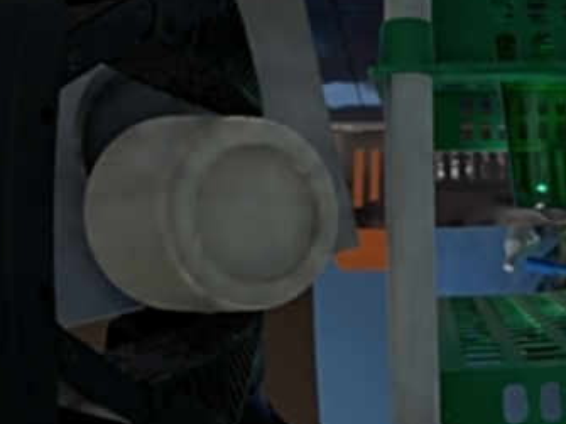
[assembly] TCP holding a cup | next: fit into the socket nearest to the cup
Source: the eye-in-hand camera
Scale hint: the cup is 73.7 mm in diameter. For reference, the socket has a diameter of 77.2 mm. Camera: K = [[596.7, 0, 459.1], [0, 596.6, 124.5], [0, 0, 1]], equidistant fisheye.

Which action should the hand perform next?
Tilt the cup's back end 12.6° left, pivoting on its leading end. Shift the cup 5.6 mm left and 31.2 mm up in the image. Then slide it straight in.
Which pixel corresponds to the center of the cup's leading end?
[177, 213]
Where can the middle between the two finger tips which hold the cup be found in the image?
[256, 213]
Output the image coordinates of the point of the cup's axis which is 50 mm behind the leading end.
[219, 213]
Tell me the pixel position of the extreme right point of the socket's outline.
[258, 141]
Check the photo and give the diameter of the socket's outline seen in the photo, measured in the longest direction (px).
192 px
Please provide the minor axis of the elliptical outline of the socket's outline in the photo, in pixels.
184 px
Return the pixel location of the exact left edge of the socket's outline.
[73, 126]
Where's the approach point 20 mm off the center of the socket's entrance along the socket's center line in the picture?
[167, 127]
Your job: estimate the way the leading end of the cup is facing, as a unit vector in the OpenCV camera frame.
[-0.67, 0.13, 0.73]
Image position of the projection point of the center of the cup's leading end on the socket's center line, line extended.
[166, 131]
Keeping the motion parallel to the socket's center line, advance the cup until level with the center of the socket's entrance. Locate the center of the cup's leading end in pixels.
[176, 213]
